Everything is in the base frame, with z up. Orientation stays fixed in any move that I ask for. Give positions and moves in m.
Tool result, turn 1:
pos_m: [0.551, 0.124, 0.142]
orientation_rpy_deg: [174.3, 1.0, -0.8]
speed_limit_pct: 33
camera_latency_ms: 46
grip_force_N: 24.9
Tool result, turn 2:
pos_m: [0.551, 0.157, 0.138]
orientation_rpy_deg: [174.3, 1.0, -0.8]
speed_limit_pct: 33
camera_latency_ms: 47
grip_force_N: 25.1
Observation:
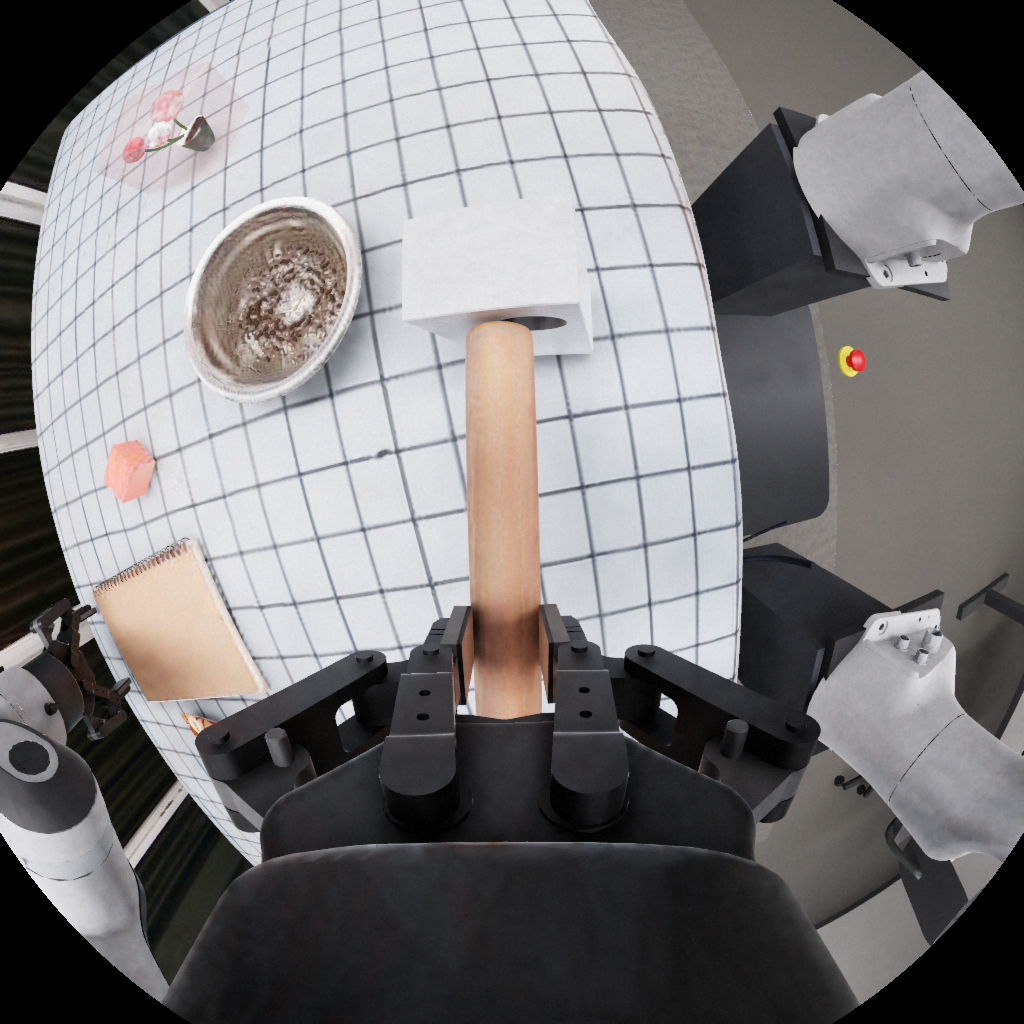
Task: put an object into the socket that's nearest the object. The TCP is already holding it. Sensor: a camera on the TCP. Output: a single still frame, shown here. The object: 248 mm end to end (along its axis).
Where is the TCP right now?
[0.551, 0.157, 0.138]
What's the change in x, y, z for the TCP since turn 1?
[0.000, 0.033, -0.004]
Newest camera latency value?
47 ms
